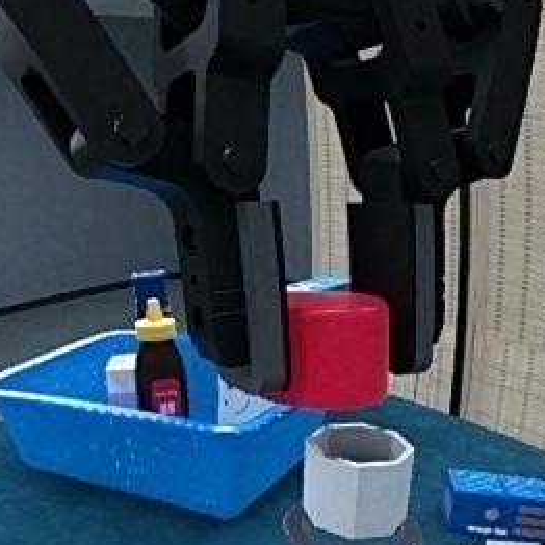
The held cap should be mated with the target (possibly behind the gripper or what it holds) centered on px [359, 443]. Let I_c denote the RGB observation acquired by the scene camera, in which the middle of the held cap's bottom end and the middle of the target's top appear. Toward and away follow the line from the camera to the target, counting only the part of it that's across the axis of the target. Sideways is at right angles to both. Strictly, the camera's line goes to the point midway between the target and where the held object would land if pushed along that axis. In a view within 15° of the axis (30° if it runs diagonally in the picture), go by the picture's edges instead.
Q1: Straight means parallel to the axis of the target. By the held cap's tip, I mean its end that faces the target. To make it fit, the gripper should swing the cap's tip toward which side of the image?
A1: Left

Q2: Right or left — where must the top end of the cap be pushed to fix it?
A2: It must be pushed to the right.

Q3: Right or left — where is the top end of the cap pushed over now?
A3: It is pushed over to the left.

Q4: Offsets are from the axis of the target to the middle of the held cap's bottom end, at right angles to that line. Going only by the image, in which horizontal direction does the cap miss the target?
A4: Leftward

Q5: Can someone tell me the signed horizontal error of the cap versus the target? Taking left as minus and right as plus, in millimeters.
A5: -9.3 mm

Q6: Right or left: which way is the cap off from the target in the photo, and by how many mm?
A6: Left, 9.3 mm

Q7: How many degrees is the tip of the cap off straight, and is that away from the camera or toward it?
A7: 2.1°, toward the camera

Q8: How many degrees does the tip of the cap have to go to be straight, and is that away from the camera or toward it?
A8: 2.1°, away from the camera

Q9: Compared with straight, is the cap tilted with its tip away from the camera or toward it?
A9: It's tilted with its tip toward the camera.
